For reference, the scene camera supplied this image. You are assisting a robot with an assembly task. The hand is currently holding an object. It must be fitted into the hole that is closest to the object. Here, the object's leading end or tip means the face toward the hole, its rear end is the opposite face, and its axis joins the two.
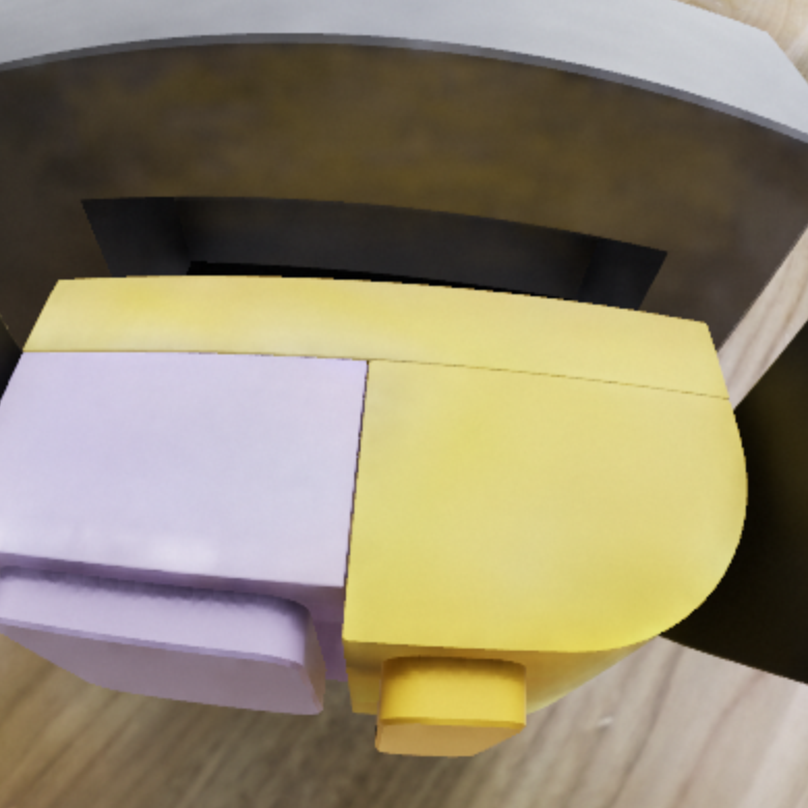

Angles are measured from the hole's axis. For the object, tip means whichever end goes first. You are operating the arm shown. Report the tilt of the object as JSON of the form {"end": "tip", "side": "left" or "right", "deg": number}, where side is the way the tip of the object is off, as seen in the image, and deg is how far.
{"end": "tip", "side": "left", "deg": 2}
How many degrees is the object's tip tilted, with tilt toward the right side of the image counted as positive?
-2°
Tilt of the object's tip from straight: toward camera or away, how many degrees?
Away, 4°
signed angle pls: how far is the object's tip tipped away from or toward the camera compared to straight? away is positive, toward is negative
+4°
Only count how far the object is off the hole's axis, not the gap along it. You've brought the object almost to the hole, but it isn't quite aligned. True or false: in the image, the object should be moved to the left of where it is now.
True
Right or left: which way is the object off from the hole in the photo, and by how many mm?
Right, 3 mm
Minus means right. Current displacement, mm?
-3 mm
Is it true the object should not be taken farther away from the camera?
No
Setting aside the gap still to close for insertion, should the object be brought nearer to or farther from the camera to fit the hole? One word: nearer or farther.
farther
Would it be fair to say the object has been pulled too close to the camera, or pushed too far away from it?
pulled
